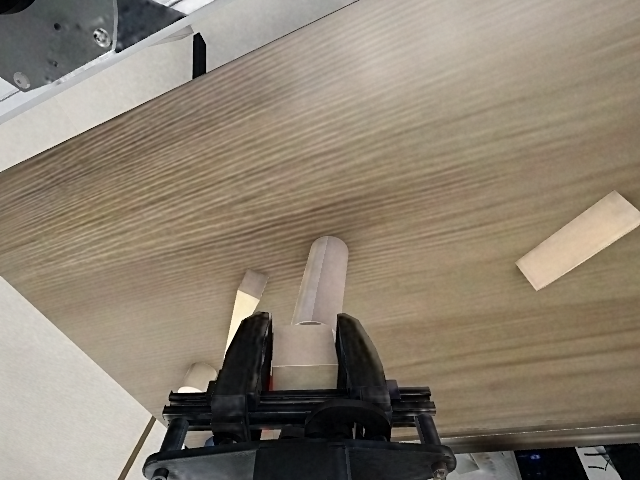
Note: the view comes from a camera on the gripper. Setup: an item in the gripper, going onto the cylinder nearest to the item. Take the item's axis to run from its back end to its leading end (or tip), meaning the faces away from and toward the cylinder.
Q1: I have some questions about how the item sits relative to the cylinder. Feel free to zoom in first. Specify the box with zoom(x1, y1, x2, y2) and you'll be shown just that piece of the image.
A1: zoom(240, 300, 380, 440)
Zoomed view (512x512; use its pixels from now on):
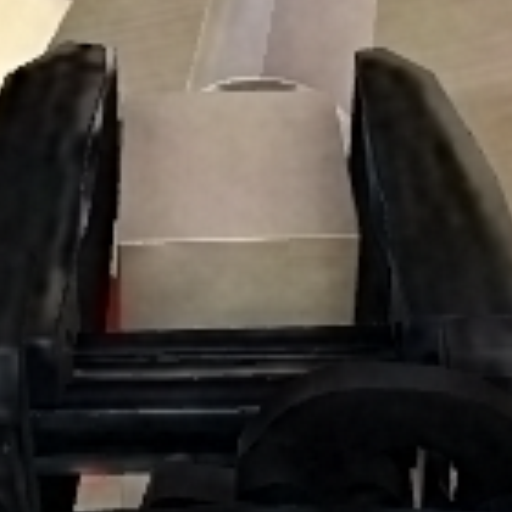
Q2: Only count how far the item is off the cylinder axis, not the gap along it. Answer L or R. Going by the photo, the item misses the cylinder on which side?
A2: L
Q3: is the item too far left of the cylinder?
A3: yes
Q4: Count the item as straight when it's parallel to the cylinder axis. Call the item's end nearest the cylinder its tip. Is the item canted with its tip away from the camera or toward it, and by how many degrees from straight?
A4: Tip away from the camera, 13°
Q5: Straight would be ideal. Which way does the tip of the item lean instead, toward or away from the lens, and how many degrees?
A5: Away from the lens, 13°
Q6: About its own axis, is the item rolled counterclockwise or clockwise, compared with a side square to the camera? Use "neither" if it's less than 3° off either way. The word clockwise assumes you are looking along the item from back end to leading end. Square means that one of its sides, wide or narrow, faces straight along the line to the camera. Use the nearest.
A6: Clockwise
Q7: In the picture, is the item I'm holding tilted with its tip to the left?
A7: Yes
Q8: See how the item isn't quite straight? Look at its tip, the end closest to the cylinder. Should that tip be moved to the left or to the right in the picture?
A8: Right
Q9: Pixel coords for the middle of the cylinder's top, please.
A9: [267, 146]
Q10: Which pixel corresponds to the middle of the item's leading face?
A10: [223, 268]
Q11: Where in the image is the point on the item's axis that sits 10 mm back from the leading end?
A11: [226, 320]
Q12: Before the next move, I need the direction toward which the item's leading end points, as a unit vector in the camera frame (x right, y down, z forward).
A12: [-0.09, -0.39, 0.92]
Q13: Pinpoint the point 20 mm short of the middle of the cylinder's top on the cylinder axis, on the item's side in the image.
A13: [246, 251]
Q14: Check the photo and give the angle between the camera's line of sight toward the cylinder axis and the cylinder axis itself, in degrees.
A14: 49°
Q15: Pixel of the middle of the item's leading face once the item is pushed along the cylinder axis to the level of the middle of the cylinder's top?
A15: [249, 144]
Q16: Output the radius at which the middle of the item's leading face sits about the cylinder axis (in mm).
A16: 2.8 mm
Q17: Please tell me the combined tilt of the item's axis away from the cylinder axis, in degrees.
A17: 17°
